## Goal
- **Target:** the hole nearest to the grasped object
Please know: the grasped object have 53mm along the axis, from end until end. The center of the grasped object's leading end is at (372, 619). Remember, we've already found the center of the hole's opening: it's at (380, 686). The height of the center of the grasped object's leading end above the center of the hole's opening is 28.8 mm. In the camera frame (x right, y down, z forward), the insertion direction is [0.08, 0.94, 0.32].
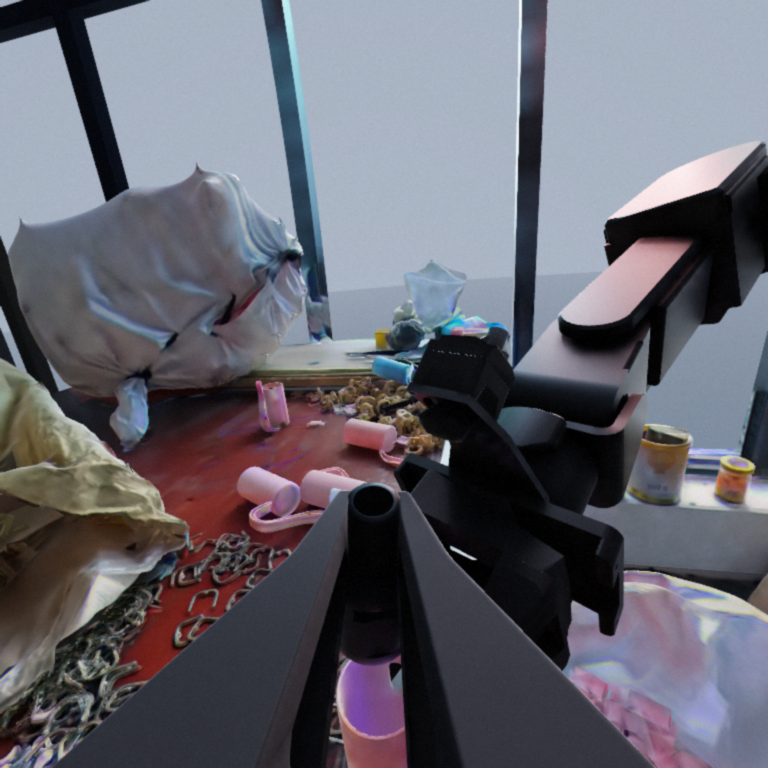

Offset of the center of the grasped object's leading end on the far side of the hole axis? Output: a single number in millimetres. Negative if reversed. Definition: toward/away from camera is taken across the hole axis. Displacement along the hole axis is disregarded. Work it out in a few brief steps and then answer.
Bottom at (372, 619), hole at (380, 686)
Gap along the axis ≈ 28.8 mm
Pushed straight in, it lands at (380, 681)
Its miss has a component of 5.2 px away from the camera
Scale that way ≈ 3.06 px/mm
Offset = 5.2 / 3.06 = 1.7 mm
Answer: 1.7
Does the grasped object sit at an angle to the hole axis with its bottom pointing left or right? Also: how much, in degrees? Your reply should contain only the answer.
Left, 4 degrees
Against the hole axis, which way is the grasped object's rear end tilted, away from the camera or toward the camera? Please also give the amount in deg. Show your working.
If it were straight, the grasped object would be seen about 40° from end-on
It's seen about 30° from end-on
Its rear end leans 40 - 30 = 10° toward the camera, so its bottom points away from the camera
Answer: Toward, 10 degrees
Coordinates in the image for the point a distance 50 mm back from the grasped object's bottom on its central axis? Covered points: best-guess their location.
(373, 508)
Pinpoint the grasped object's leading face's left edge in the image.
(329, 625)
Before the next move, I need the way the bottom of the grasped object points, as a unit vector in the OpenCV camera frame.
[-0.02, 0.88, 0.48]
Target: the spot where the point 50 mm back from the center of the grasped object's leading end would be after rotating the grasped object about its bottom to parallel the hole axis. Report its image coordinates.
(356, 486)
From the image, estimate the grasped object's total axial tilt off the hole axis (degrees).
12 degrees
